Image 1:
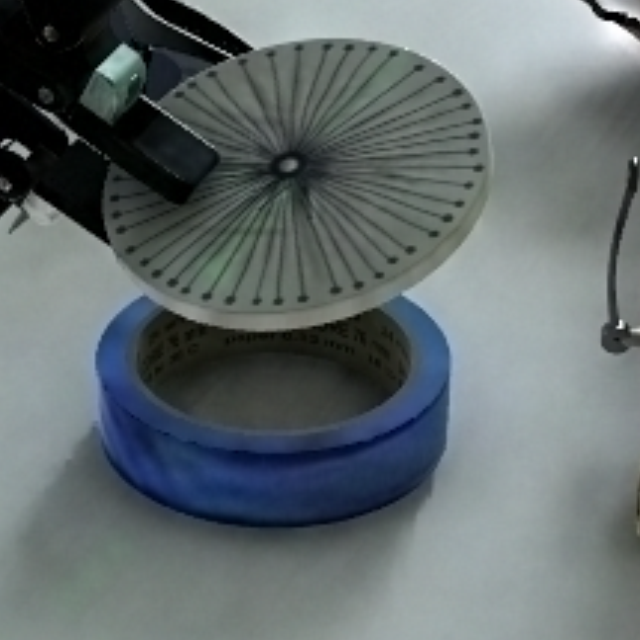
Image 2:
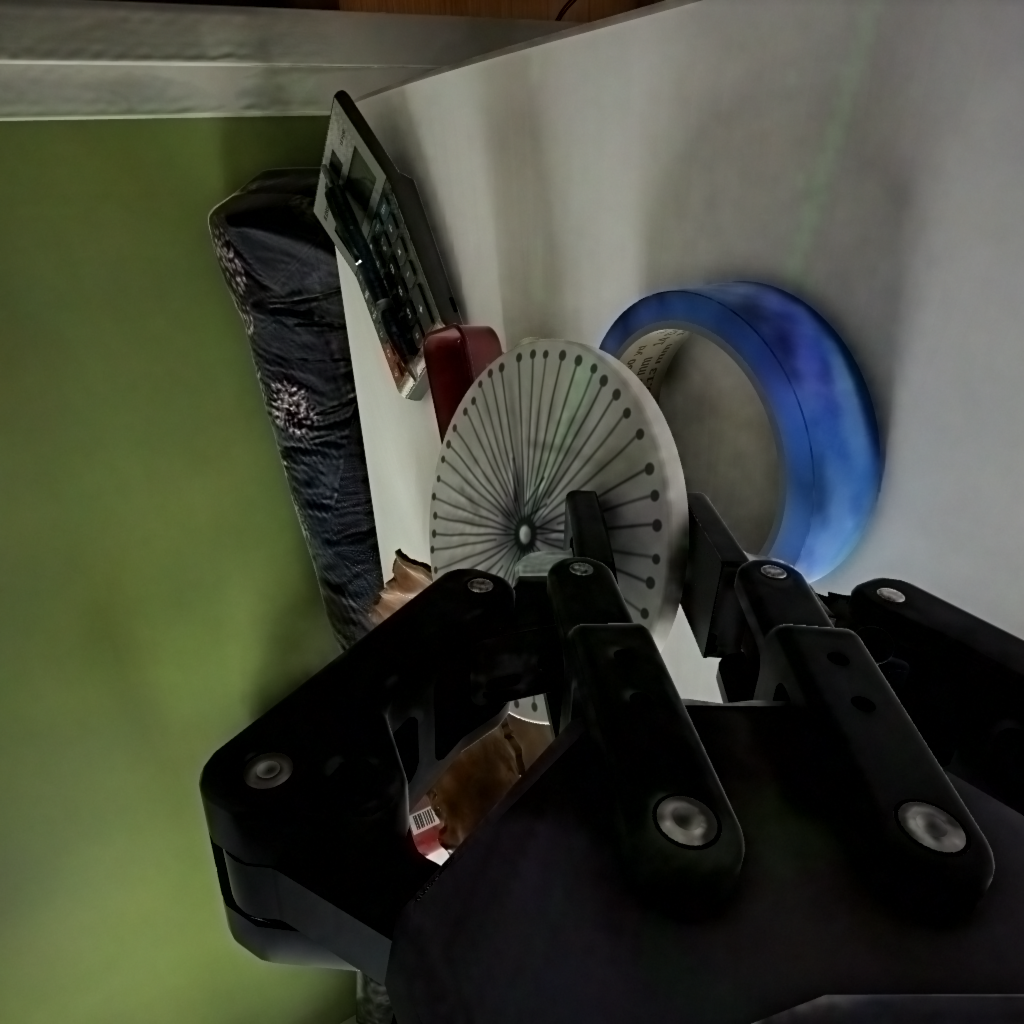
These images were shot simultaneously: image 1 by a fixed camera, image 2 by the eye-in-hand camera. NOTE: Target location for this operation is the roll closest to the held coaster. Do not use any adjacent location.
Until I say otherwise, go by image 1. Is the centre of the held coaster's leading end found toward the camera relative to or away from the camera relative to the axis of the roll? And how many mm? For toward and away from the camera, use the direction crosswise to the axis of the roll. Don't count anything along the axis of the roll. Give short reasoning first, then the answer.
Image 1: leading end at (298, 188), roll at (273, 352)
Image 2: leading end at (544, 530), roll at (676, 458)
Let g be the gap along the axis, d the offset away from image 1's camera, and s the offset to the right in image 1
s ≈ 6.5 mm
In image 1 it looks 43.5 mm out along the axis: 0.84 g + 0.54 d = 43.5
In image 2 it looks 9.3 mm across the axis (down is positive): 0.99 d - 0.1 s = 9.3
Solving: g = 45.3 mm, d = 10.1 mm
Answer: 10.1 mm away
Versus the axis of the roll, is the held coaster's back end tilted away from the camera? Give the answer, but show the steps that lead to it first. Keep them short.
If it were straight, the held coaster would be seen about 62° from end-on
It's seen about 47° from end-on
Its back end leans 62 - 47 = 15° toward the camera, so its leading end points away from the camera
Answer: no
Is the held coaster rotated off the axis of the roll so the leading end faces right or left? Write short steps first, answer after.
Leading end at (298, 188)
10 mm back along its center line: (291, 161)
If it were straight, that would be at (298, 154)
The difference has a component of 7.5 px left
At about 3.83 px/mm, that's 7.5 / 3.83 = 2.0 mm
Its back end leans asin(2.0 / 10) = 12° that way, so its leading end points right
Answer: right
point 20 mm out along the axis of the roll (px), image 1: (273, 289)
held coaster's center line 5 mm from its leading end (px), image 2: (530, 530)
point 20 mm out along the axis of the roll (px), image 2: (622, 473)
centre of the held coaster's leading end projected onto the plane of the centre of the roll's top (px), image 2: (670, 491)
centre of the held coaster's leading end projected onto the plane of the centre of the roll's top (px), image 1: (296, 332)
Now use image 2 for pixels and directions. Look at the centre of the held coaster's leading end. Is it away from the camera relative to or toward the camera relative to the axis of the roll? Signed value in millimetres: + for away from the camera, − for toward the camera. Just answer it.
7.7
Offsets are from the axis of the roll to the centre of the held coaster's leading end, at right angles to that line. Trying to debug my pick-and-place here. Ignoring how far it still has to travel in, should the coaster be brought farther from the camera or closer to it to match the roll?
Closer
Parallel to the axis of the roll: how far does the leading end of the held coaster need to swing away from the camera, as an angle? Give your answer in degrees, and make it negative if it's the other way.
-14
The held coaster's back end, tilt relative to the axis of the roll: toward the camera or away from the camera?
toward
